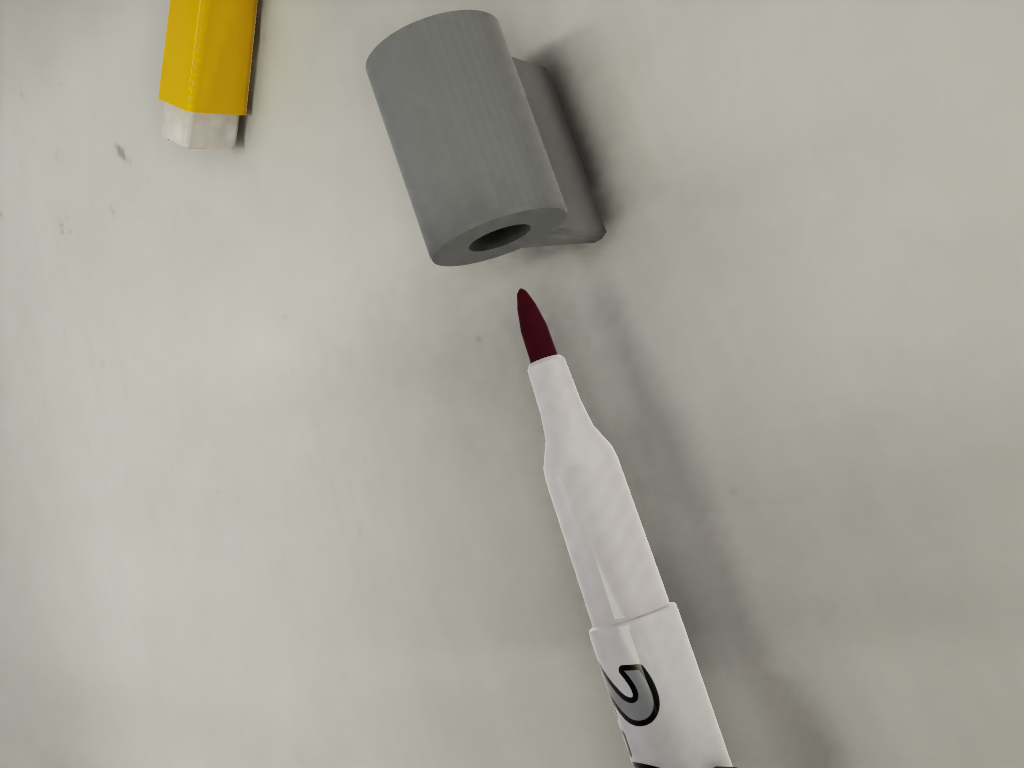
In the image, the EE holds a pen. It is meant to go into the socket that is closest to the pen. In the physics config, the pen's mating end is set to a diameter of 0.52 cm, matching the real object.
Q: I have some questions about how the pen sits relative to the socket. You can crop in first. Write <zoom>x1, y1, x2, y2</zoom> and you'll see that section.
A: <zoom>390, 150, 840, 600</zoom>
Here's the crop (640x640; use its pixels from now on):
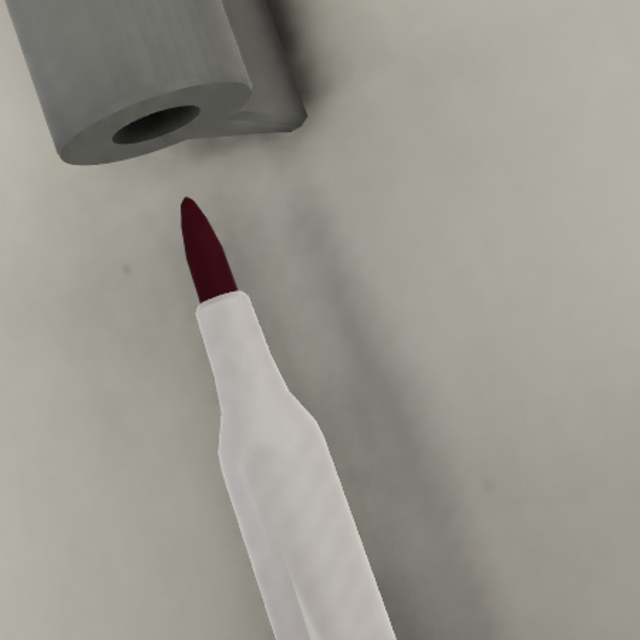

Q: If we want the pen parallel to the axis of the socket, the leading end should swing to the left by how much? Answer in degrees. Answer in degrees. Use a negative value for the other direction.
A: +1

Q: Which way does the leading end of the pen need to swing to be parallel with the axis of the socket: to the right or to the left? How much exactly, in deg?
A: 1° left

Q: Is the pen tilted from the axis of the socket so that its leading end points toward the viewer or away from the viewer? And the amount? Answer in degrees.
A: 0°

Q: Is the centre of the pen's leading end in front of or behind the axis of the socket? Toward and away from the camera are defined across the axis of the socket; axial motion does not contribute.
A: In front

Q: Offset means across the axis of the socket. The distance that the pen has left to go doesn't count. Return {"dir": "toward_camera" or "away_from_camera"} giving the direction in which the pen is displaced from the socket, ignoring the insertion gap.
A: {"dir": "toward_camera"}

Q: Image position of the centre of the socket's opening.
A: [156, 125]

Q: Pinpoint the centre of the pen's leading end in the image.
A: [185, 197]

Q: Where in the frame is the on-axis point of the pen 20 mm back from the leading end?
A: [262, 424]

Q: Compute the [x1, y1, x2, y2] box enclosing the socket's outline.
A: [112, 105, 200, 144]

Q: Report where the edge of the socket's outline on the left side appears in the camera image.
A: [112, 141]

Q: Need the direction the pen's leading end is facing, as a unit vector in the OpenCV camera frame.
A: [-0.31, -0.94, 0.14]

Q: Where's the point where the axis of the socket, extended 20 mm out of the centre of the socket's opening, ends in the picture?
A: [231, 339]

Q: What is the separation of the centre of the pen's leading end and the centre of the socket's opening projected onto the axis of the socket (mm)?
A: 8.1

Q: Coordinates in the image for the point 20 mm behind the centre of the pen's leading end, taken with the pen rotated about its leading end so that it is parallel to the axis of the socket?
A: [265, 423]

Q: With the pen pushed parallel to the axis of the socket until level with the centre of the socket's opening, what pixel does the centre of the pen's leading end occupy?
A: [154, 108]
